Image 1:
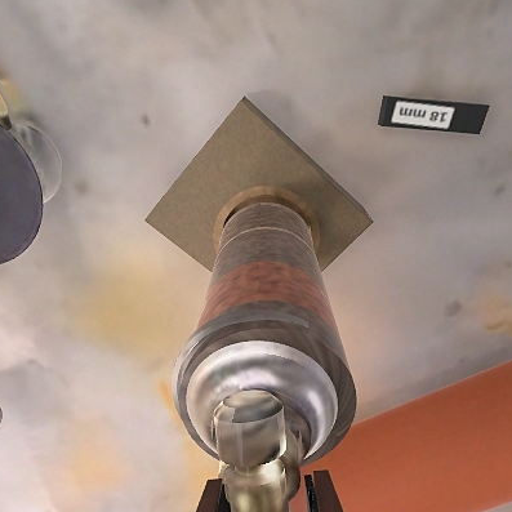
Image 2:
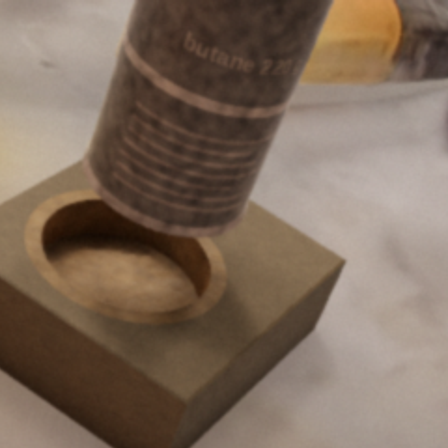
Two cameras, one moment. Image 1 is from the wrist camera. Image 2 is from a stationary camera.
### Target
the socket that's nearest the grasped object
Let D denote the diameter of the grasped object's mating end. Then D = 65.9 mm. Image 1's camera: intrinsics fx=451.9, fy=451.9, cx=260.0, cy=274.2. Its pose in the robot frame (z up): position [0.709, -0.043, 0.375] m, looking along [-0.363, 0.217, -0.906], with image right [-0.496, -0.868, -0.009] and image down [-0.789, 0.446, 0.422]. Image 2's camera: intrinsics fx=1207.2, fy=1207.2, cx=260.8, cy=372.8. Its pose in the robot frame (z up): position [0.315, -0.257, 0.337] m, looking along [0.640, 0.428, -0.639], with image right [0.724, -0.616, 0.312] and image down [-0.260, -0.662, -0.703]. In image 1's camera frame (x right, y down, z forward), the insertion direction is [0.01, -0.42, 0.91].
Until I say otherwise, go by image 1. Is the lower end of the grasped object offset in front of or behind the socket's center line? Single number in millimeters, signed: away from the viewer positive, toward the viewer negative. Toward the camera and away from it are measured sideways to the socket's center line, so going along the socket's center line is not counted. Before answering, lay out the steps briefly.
Image 1: leading end at (265, 248), socket at (266, 238)
Image 2: leading end at (165, 184), socket at (127, 253)
Let g be the gap along the axis, d the offset away from image 1's camera, and s the offset to the right in image 1
s ≈ -0.5 mm
In image 1 it looks 6.6 mm out along the axis: 0.35 g + 0.94 d = 6.6
In image 2 it looks 29.8 mm out along the axis: 0.8 g - 0.18 d - 0.57 s = 29.8
Solving: g = 35.5 mm, d = -6.2 mm
So: -6.2
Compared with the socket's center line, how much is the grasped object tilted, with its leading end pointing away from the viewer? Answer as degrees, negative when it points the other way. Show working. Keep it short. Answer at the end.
If it were straight, the grasped object would be seen about 22° from end-on
It's seen about 20° from end-on
Its rear end leans 22 - 20 = 2° toward the viewer, so its leading end points away from the viewer
So: 2
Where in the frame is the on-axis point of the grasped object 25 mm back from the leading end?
(266, 260)
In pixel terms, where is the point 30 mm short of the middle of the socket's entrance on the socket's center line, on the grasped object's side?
(266, 253)
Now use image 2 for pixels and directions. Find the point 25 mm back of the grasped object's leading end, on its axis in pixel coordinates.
(184, 131)
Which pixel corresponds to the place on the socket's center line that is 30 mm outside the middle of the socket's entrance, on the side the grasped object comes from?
(146, 193)
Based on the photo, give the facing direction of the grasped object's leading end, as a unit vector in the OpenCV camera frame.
[-0.35, 0.70, 0.63]
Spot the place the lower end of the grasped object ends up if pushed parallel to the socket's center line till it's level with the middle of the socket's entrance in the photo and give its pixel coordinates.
(142, 254)
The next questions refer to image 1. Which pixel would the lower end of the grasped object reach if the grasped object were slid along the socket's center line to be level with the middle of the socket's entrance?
(265, 231)
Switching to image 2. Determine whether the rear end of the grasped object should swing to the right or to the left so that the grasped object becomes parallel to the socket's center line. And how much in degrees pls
2° left
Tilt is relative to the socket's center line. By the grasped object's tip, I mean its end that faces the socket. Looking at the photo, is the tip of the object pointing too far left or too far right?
It's pointing too far left.
